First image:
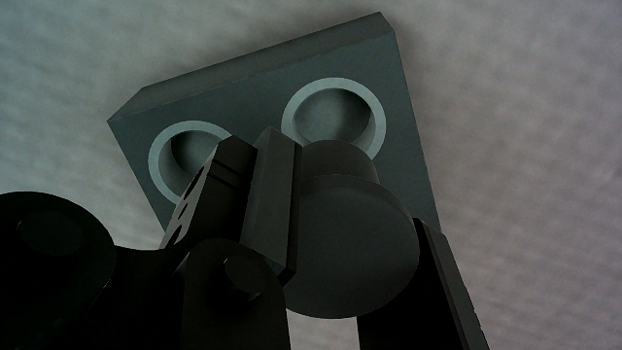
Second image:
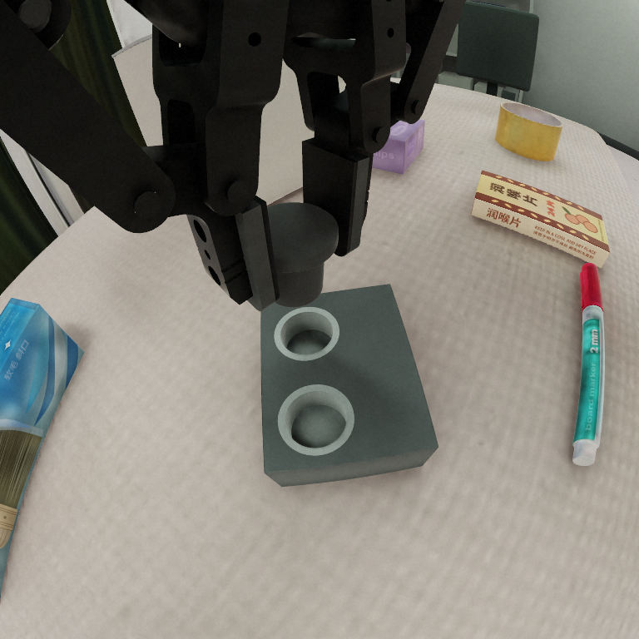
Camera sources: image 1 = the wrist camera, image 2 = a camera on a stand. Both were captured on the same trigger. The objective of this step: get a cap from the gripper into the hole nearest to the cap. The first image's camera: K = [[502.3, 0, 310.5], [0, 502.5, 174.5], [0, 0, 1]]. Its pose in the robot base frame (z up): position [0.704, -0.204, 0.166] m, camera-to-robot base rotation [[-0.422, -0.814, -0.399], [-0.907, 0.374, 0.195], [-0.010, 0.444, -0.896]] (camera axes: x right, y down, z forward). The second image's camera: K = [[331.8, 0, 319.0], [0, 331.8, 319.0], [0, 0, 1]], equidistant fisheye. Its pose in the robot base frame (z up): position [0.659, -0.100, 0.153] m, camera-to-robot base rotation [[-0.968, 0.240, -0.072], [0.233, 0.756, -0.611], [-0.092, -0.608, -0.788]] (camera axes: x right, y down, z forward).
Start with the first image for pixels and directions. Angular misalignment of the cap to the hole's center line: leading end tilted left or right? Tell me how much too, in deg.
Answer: 0°
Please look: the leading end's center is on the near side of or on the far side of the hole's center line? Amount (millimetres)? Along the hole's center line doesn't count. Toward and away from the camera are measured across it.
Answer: near side, 0.4 mm
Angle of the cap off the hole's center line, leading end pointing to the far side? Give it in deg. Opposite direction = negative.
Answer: -6
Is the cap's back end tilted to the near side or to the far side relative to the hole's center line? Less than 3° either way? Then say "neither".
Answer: far side
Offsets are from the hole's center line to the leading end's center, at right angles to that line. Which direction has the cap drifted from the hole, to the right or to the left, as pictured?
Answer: It has drifted to the left.
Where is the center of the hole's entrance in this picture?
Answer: [333, 128]
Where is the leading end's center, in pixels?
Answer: [329, 178]
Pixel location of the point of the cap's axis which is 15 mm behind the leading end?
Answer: [331, 219]
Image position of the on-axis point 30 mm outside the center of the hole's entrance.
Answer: [337, 176]
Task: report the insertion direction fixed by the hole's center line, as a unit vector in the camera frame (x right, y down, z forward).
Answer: [0.01, -0.44, 0.90]
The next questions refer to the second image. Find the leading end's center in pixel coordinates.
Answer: [294, 287]
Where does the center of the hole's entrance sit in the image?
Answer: [306, 332]
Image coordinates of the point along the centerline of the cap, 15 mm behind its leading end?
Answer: [291, 256]
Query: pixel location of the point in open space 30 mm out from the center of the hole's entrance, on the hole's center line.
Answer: [296, 286]
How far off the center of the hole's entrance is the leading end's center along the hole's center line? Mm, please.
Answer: 31.6 mm
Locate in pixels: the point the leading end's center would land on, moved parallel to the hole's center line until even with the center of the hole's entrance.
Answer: [304, 335]
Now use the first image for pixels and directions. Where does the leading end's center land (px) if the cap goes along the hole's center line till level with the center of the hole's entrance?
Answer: [326, 128]
